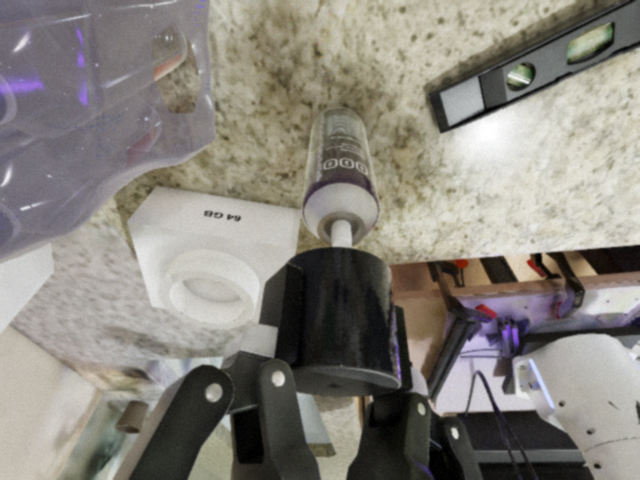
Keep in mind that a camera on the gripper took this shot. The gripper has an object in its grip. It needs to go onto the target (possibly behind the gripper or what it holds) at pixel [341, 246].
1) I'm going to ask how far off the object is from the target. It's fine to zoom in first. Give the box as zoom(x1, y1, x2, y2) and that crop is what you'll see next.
zoom(180, 200, 420, 440)
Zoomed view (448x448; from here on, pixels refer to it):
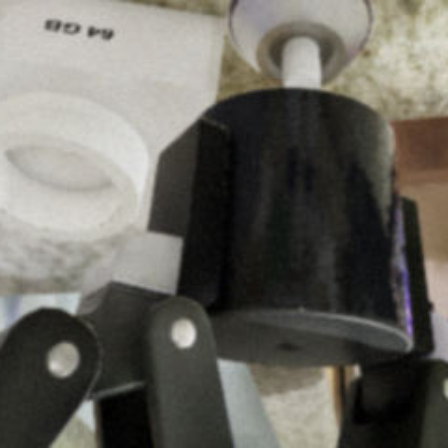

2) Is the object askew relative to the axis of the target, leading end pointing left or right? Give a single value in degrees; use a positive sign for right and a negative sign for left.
1

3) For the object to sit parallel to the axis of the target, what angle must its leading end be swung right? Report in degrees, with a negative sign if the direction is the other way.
-1

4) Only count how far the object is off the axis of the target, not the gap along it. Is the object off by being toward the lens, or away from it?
Toward the lens, 9.7 mm.

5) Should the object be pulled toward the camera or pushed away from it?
pushed

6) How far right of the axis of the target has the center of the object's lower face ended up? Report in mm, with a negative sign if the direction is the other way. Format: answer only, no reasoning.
-3.1

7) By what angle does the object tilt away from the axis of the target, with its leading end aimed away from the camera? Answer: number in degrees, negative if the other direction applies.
-13

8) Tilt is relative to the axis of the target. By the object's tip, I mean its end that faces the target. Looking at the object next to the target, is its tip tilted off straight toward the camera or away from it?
Its tip is tilted off toward the camera.

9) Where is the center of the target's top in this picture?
(301, 86)

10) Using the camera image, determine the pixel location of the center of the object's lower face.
(291, 145)

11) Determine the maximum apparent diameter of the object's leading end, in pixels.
205 px

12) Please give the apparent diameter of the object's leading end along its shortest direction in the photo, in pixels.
101 px

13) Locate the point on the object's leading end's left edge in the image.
(191, 143)

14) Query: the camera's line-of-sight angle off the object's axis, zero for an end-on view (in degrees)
61 degrees

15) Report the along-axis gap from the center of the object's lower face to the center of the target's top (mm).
33.1 mm

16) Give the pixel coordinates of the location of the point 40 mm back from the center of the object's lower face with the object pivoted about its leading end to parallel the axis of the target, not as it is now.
(292, 291)

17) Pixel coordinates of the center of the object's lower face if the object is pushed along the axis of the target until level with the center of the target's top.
(291, 62)
